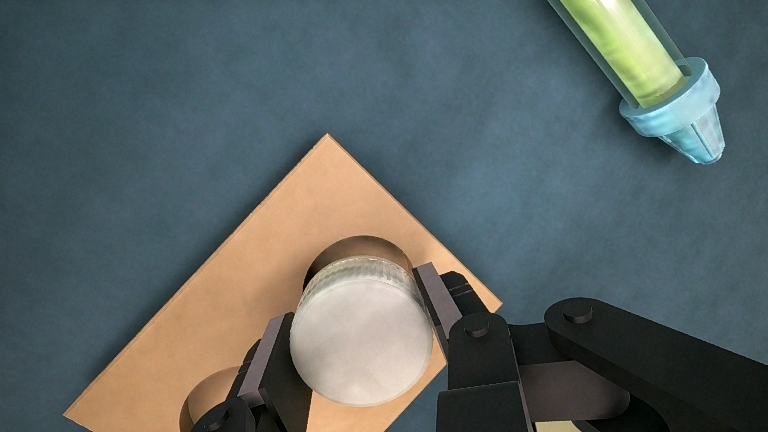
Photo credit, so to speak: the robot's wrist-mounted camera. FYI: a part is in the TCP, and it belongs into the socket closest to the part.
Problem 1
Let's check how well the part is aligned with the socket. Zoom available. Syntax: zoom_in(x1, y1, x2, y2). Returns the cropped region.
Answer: zoom_in(250, 190, 460, 400)
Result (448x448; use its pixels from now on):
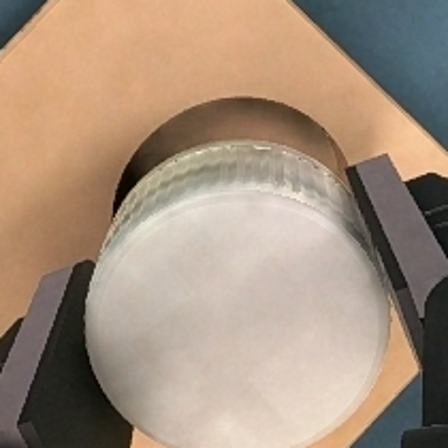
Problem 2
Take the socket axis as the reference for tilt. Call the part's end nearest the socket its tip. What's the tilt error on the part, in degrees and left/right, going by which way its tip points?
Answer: 9° right
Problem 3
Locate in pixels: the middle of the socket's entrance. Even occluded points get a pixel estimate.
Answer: (237, 216)
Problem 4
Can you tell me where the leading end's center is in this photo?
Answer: (240, 267)
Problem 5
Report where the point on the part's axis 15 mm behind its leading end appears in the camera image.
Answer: (239, 318)
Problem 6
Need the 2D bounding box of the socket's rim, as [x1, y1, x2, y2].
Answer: [112, 97, 356, 330]
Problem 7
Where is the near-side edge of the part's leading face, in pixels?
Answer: (195, 145)
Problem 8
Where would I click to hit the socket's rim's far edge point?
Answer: (276, 320)
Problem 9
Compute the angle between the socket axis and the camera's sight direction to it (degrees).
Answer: 24 degrees
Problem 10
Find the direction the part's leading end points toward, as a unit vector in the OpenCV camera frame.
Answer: [-0.05, -0.20, 0.98]
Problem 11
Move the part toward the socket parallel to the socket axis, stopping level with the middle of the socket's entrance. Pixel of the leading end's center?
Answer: (223, 218)
